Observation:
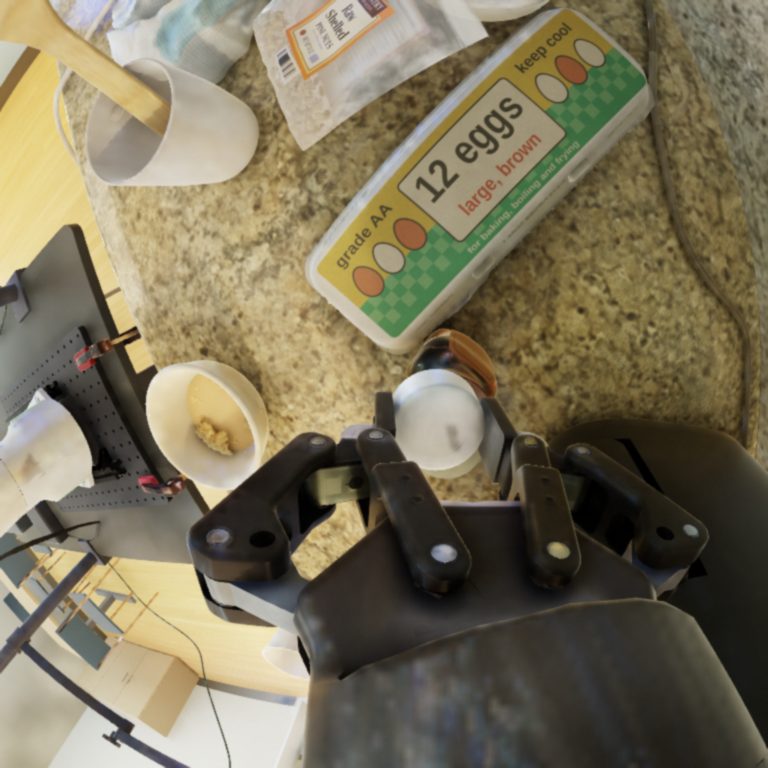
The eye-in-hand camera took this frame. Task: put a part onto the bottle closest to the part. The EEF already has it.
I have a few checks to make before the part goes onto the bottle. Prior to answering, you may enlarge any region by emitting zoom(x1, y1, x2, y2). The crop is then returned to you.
zoom(350, 300, 590, 540)
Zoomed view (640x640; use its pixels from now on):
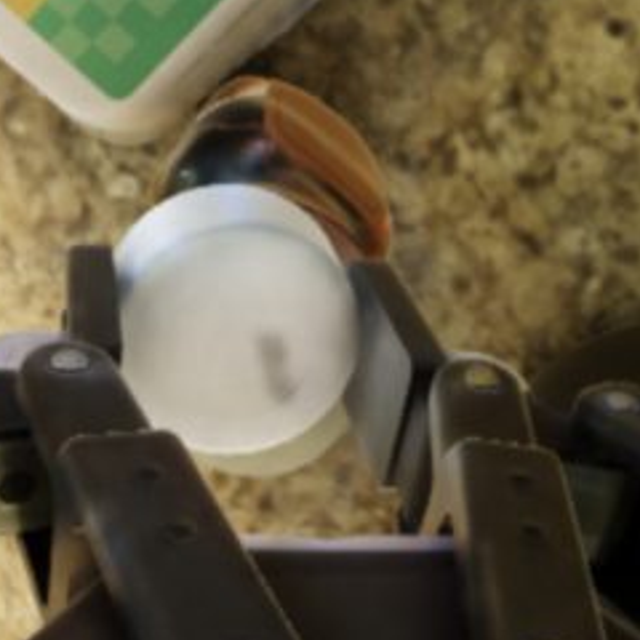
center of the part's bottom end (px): [223, 300]
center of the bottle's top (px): [253, 400]
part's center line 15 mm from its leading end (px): [234, 335]
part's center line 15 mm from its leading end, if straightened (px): [216, 343]
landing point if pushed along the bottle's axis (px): [226, 284]
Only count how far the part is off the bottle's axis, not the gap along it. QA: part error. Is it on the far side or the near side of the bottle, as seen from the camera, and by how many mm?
Near side, 23.0 mm
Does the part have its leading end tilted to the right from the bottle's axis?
no
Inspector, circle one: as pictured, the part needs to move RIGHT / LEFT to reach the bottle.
Right
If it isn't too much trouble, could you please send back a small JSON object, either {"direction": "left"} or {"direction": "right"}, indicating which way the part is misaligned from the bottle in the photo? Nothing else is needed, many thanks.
{"direction": "left"}
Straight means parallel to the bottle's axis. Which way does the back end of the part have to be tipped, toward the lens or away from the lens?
Away from the lens
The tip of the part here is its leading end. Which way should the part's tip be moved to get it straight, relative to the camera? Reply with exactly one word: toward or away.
toward
